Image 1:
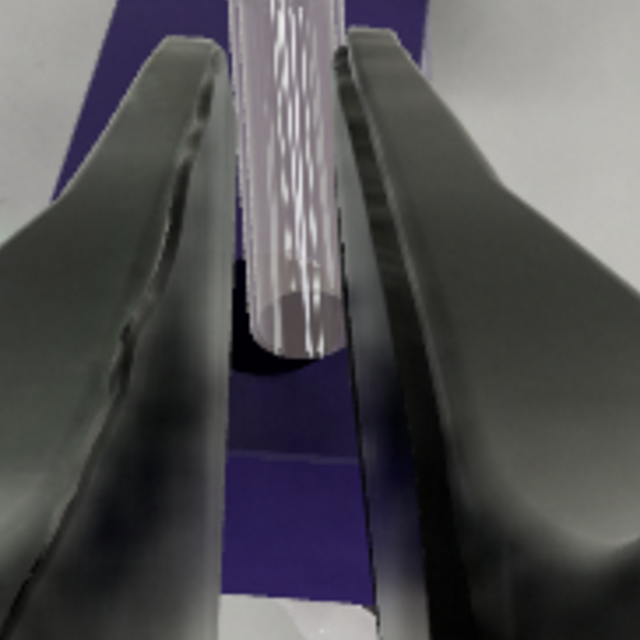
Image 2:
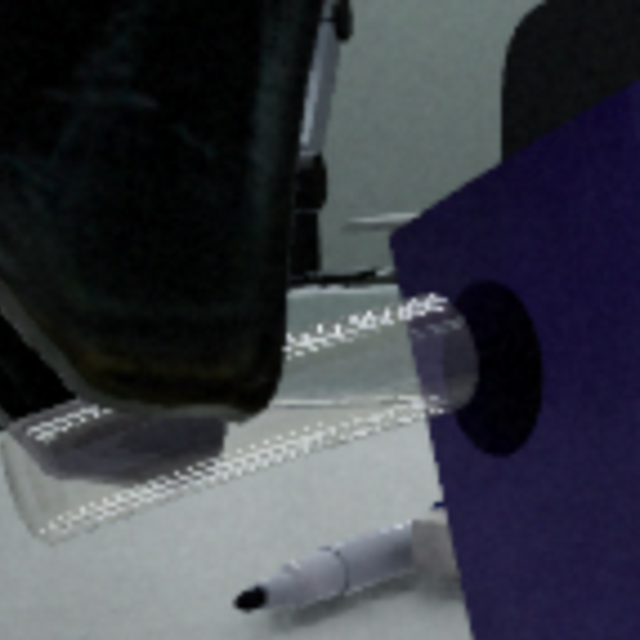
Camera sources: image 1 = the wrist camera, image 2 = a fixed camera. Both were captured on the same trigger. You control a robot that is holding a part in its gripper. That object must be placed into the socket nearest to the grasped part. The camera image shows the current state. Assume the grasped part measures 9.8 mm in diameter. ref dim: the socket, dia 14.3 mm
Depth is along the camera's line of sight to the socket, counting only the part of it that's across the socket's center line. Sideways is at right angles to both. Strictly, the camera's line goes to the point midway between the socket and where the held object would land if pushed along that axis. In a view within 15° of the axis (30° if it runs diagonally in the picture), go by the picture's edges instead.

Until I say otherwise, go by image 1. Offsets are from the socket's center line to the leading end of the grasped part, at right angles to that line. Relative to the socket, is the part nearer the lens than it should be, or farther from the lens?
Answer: Nearer
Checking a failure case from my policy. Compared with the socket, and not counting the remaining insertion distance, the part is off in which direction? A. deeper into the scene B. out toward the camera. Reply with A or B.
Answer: B
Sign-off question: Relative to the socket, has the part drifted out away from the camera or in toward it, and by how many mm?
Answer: In toward the camera, 3.0 mm
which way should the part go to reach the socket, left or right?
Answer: left
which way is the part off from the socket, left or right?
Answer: right
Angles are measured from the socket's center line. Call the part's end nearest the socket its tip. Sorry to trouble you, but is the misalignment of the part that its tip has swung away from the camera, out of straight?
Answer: No
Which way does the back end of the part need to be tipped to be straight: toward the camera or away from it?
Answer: The back end needs to be tipped toward the camera.
